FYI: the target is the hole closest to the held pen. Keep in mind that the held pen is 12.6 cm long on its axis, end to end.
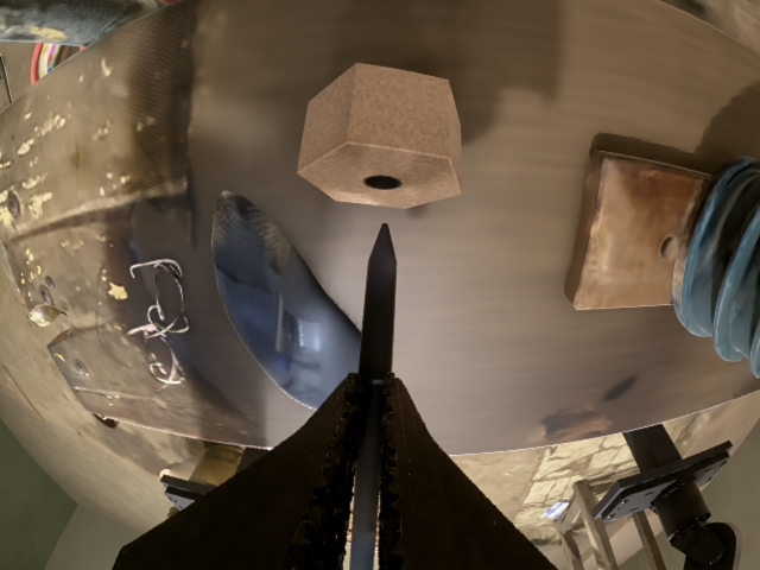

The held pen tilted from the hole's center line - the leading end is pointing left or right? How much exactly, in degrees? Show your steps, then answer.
Leading end at (385,224)
50 mm back along its center line: (373,386)
If it were straight, that would be at (374,383)
The difference has a component of 1.0 px left
At about 3.36 px/mm, that's 1.0 / 3.36 = 0.3 mm
Its rear end leans asin(0.3 / 50) = 0° that way
Final answer: 0 degrees

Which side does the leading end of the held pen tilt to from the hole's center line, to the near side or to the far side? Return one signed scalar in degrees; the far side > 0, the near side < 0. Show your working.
Leading end at (385,224)
50 mm back along its center line: (373,386)
If it were straight, that would be at (374,383)
The difference has a component of 4.8 px to the near side
At about 0.65 px/mm, that's 4.8 / 0.65 = 7.4 mm
Its rear end leans asin(7.4 / 50) = 9° that way, so its leading end points to the far side
Final answer: 9

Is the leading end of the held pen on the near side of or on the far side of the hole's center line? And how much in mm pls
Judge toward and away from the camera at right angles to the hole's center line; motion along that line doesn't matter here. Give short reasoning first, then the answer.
Leading end at (385,224), hole at (382,182)
Gap along the axis ≈ 14.0 mm
Pushed straight in, it lands at (387,183)
Its miss has a component of 0.2 px to the far side
Scale that way ≈ 1.14 px/mm
Offset = 0.2 / 1.14 = 0.2 mm
Final answer: 0.2 mm to the far side
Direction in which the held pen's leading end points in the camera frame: [0.07, -0.97, 0.24]
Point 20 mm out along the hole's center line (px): (378,242)
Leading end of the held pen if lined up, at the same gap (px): (379,223)
